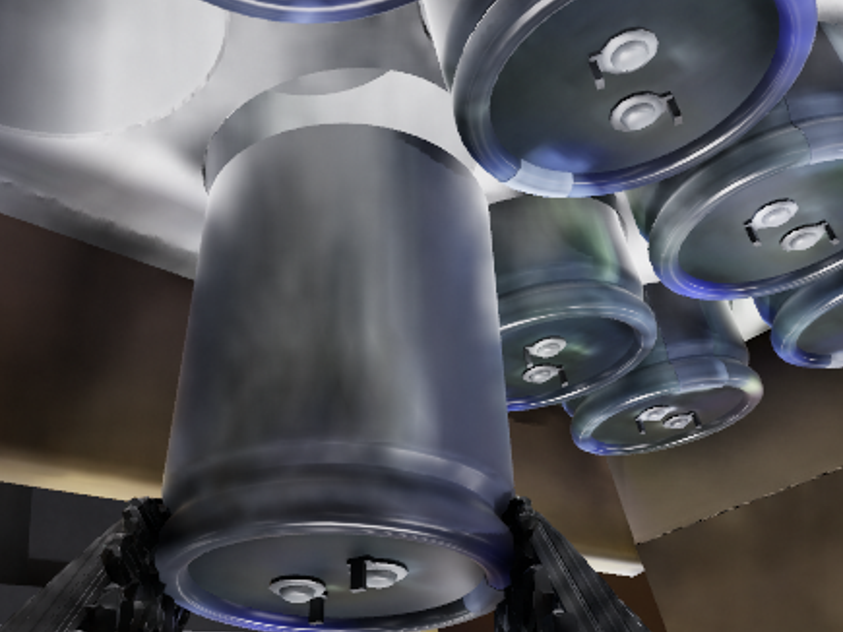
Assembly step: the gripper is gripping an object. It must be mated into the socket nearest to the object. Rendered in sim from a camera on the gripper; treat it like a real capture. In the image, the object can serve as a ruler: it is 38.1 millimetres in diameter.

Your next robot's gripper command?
Tilt the object's tail end 8° to the right and 5° away from the viewer, pivoting on its leading end. Shift the object 2 mm away from the viewer. Then push it straight in.

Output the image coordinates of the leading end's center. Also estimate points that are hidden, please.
(348, 218)

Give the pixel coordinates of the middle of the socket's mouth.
(343, 170)

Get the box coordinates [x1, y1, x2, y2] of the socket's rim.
[207, 71, 477, 247]

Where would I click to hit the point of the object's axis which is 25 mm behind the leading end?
(343, 378)

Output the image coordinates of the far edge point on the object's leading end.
(360, 297)

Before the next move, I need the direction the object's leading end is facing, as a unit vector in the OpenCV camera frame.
[0.00, -0.80, 0.60]

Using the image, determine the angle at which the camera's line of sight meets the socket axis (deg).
51°

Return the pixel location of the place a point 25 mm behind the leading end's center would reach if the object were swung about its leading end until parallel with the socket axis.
(375, 382)

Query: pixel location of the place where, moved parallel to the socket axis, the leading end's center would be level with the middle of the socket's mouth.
(339, 161)

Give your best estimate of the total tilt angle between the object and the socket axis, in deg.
9°
